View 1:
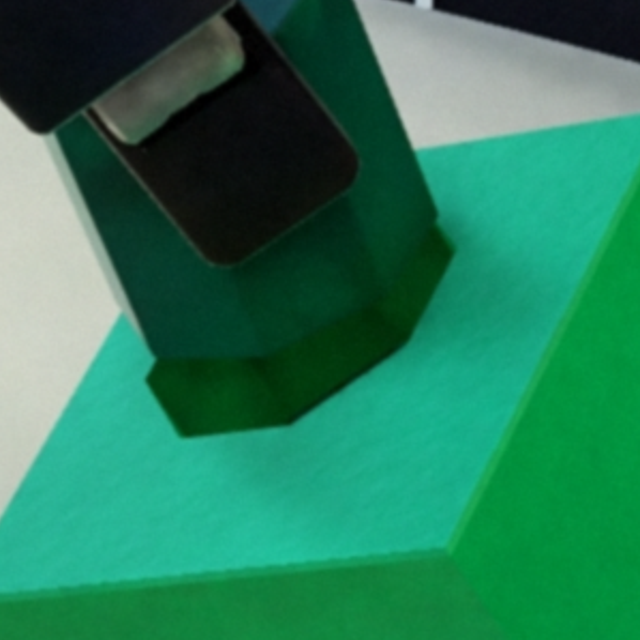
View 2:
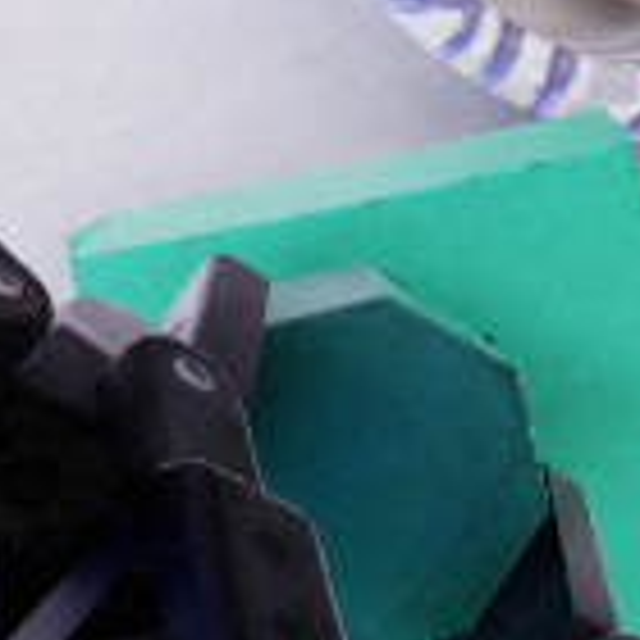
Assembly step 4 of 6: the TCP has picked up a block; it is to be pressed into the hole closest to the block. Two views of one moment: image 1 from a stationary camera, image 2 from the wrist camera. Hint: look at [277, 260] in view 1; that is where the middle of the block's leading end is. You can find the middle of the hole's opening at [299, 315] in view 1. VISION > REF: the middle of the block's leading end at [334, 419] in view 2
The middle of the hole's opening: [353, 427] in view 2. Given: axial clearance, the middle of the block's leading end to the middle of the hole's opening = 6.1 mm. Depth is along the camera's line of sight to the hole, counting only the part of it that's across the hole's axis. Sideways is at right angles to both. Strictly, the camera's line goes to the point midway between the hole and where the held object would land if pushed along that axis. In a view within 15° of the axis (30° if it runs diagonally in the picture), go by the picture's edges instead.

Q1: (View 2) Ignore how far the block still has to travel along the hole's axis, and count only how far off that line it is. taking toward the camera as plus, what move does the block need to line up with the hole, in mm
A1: -2.7 mm
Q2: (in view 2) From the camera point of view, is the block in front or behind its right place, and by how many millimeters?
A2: In front, 2.7 mm
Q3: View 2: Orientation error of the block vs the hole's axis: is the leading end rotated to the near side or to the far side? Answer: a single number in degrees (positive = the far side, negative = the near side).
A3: 8
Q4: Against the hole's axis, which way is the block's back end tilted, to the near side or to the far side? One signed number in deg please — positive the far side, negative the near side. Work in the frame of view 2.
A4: -8
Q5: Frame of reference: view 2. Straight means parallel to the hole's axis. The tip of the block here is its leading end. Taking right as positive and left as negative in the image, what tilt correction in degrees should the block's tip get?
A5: 6°
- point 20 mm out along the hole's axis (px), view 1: [218, 195]
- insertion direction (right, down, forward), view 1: [0.47, 0.72, 0.51]
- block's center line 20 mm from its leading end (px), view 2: [344, 451]
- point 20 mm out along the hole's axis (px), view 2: [344, 478]
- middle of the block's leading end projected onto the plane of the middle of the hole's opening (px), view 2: [337, 405]
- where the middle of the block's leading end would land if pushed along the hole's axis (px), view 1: [301, 296]
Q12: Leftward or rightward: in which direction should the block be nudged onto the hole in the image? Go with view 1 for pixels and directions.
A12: Leftward
